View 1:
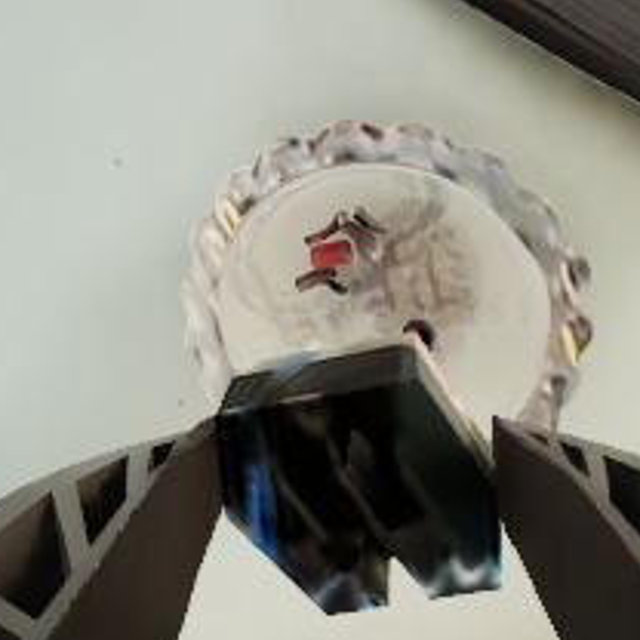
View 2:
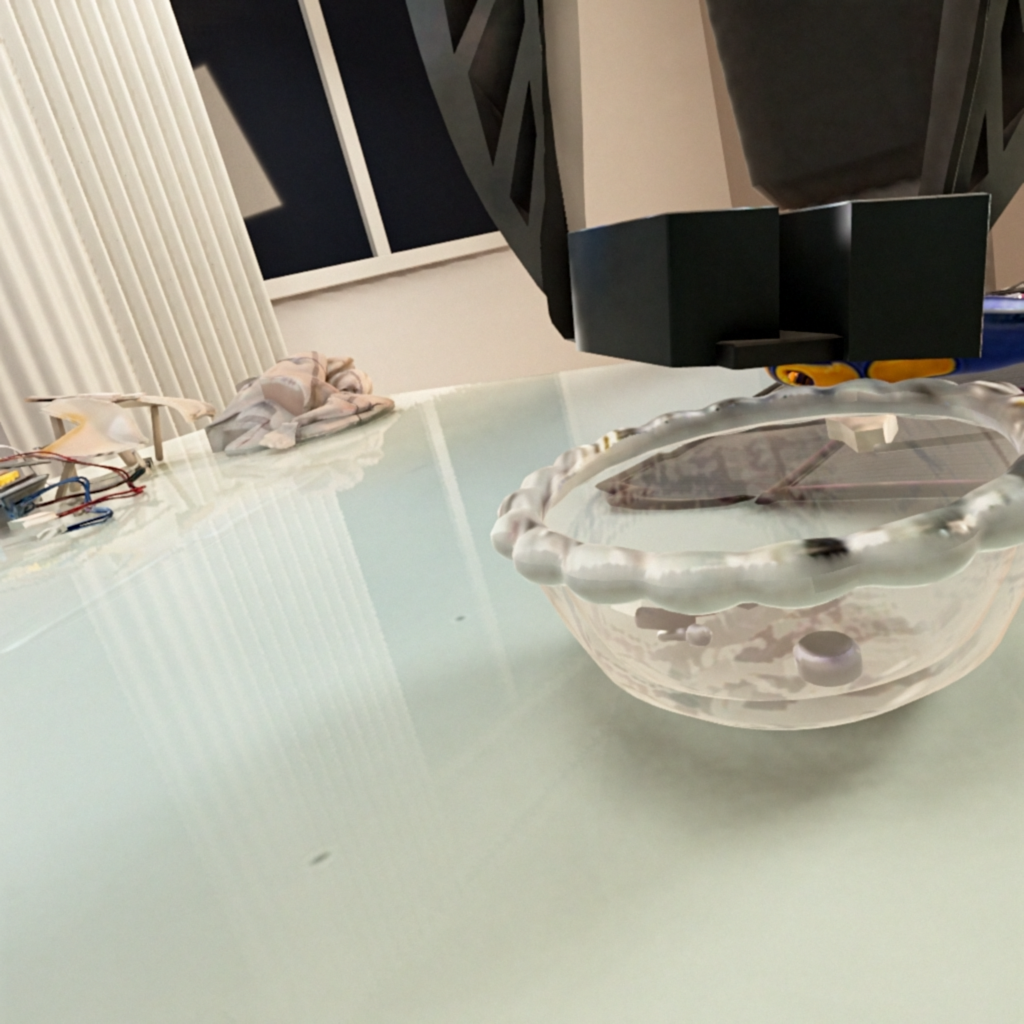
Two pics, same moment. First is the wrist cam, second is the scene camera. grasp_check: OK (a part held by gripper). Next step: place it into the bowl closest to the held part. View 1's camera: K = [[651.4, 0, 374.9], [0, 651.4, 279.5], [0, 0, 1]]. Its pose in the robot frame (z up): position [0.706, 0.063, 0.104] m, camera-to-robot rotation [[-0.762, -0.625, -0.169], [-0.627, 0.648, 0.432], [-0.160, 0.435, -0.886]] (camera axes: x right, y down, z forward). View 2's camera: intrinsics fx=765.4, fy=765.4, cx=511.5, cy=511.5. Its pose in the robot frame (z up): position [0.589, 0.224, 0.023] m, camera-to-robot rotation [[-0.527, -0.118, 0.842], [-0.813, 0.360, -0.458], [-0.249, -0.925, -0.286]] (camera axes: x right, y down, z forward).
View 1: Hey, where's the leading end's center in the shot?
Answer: (367, 451)
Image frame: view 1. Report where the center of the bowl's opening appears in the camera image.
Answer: (377, 339)
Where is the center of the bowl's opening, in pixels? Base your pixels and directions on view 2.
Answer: (757, 453)
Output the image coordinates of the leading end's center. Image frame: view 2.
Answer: (742, 346)
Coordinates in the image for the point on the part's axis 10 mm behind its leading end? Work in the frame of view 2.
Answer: (744, 271)
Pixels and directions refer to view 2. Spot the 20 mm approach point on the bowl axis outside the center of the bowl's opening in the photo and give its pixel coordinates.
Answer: (737, 331)
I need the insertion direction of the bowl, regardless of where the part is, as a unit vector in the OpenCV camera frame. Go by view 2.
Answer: [0.25, 0.93, 0.29]
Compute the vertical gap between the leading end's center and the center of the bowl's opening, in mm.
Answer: 20
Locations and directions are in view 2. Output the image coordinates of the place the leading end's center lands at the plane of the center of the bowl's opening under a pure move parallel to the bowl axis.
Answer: (763, 477)
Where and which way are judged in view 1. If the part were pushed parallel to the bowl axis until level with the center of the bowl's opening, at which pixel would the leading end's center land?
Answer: (382, 391)
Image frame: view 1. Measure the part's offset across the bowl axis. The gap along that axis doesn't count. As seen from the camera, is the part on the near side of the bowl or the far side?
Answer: far
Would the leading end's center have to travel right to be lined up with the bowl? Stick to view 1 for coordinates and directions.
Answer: No
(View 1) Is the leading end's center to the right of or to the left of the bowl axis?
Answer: Right
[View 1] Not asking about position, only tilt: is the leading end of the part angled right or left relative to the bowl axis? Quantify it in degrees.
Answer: 9.8 degrees left
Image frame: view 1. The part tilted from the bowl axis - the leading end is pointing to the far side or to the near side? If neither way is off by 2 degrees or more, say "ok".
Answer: Far side
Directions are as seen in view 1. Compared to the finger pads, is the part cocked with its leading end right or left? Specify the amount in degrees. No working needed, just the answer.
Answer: 0.4 degrees left
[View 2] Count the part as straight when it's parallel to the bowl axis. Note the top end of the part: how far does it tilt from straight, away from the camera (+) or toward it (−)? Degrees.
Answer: 3.4°
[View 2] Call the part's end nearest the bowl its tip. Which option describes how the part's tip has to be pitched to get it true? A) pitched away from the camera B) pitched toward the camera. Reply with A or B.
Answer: A
